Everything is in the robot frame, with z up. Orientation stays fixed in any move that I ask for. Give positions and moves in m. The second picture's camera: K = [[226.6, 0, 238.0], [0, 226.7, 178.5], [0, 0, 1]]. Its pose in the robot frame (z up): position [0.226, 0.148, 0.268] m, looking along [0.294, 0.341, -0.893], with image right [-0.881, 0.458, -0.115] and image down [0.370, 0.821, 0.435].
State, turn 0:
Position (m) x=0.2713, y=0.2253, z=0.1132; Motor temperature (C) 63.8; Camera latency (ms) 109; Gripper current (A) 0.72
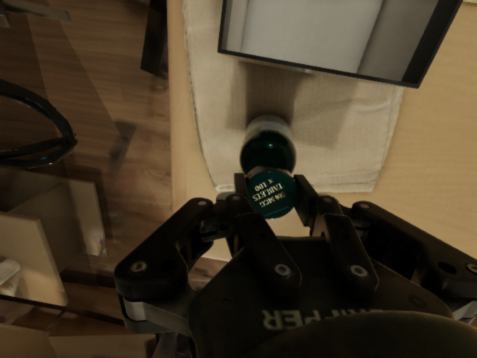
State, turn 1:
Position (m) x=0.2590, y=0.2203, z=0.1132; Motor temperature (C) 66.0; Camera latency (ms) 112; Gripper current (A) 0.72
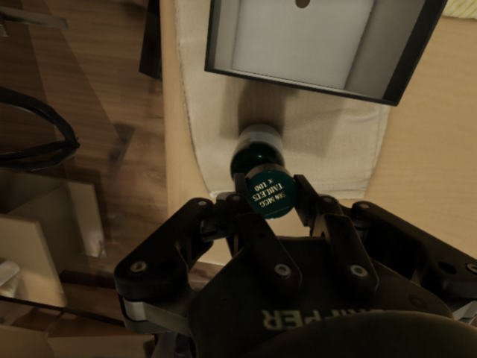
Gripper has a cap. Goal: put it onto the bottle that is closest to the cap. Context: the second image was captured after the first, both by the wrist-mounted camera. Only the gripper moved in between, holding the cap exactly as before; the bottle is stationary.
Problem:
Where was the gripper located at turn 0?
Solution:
x=0.2713, y=0.2253, z=0.1132
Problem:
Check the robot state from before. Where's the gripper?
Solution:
x=0.2590, y=0.2203, z=0.1132
